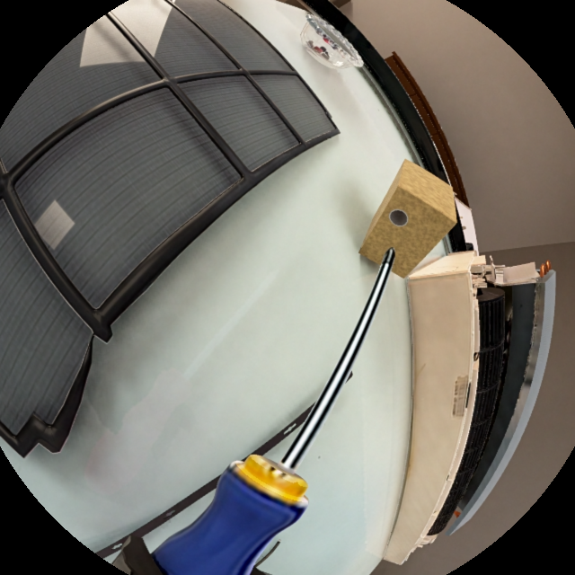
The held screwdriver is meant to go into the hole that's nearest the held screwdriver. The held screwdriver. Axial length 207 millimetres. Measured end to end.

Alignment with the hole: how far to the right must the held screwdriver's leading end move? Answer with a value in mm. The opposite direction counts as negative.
-0.7

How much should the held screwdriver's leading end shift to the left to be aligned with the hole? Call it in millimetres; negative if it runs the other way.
0.7

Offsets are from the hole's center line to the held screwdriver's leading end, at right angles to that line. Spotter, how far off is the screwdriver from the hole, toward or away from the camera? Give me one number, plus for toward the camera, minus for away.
+5.5 mm

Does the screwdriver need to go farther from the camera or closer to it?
Farther from the camera, by 5.5 mm.

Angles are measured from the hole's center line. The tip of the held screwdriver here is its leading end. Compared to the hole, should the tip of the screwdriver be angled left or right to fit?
Left.

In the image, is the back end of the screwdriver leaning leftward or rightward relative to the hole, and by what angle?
Leftward, 2°

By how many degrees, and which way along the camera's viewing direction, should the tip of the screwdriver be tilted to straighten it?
6° toward the camera

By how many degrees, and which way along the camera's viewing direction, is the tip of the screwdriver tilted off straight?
6° away from the camera

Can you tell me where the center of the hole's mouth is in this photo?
(398,218)

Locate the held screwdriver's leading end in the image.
(392,248)

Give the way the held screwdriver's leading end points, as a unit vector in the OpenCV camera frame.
[0.51, -0.68, 0.53]

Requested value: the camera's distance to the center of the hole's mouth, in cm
14.0 cm

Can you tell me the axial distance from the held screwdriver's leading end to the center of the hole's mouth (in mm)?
33.7

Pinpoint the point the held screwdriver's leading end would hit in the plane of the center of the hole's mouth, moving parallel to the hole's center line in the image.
(401,210)
